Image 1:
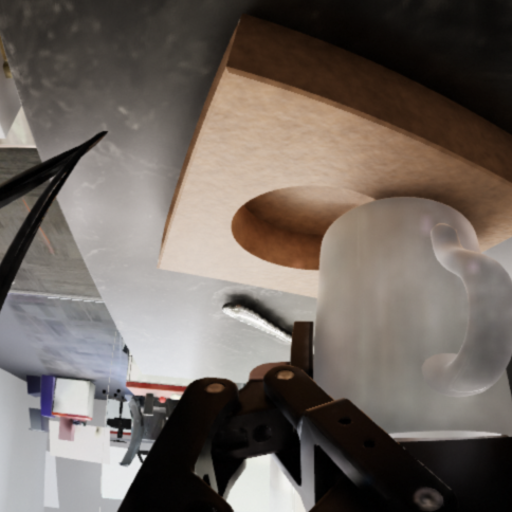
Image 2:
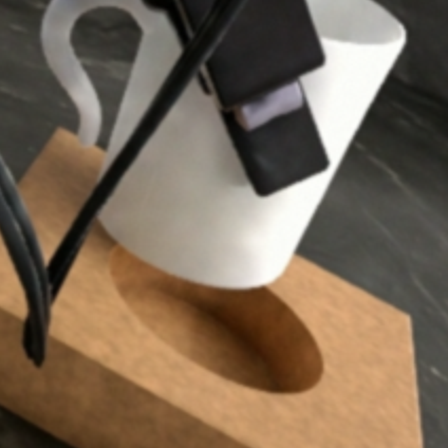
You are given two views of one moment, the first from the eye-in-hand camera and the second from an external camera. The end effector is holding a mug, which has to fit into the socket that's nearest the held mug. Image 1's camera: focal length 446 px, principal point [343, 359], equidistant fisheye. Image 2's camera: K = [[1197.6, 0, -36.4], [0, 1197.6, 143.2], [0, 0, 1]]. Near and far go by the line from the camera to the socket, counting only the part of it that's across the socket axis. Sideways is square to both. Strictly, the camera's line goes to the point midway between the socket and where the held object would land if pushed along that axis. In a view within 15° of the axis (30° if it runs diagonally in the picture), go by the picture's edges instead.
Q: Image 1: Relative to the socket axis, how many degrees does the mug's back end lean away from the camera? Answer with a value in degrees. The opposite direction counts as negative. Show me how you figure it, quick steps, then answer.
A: Leading end at [399, 246]
50 mm back along its center line: [407, 358]
If it were straight, that would be at [402, 364]
The difference has a component of 4.9 px towards the camera
At about 0.68 px/mm, that's 4.9 / 0.68 = 7.2 mm
Its back end leans asin(7.2 / 50) = 8° that way, so its leading end points away from the camera
Final answer: -8

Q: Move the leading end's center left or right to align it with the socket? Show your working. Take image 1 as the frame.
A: Leading end at [399, 246], socket at [316, 234]
Gap along the axis ≈ 4.5 mm
Pushed straight in, it lands at [398, 236]
Its miss has a component of 82.6 px right
Scale that way ≈ 2.42 px/mm
Offset = 82.6 / 2.42 = 34.1 mm
Final answer: left

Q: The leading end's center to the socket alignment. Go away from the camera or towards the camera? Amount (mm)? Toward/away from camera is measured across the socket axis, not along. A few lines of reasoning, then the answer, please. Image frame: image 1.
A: Image 1: leading end at [399, 246], socket at [316, 234]
Image 2: leading end at [186, 232], socket at [215, 309]
Let g be the gap along the axis, d the offset away from image 1's camera, and s the offset to the right in image 1
s ≈ 34.2 mm
In image 1 it looks 2.7 mm out along the axis: 0.87 g + 0.49 d - 0.05 s = 2.7
In image 2 it looks -20.5 mm across the axis (right is positive): 0.78 d - 0.62 s = -20.5
Solving: g = 4.6 mm, d = 0.9 mm
Final answer: towards, 0.9 mm
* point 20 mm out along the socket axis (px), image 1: [314, 278]
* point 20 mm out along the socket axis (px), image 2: [248, 257]
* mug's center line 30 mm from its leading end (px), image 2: [219, 152]
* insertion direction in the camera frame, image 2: [-0.39, 0.82, 0.42]
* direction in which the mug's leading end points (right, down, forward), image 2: [-0.25, 0.86, 0.44]
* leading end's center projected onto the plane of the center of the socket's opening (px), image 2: [180, 243]

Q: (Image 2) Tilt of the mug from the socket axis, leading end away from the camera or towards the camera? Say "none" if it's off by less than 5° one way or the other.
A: none

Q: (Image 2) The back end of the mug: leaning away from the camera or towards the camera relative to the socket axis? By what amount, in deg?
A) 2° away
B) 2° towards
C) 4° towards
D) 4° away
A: C

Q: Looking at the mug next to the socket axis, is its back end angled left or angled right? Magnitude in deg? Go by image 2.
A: left, 8°

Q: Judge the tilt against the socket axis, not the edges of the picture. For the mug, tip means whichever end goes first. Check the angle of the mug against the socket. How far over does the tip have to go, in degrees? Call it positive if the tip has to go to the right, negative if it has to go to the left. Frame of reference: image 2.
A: -8°
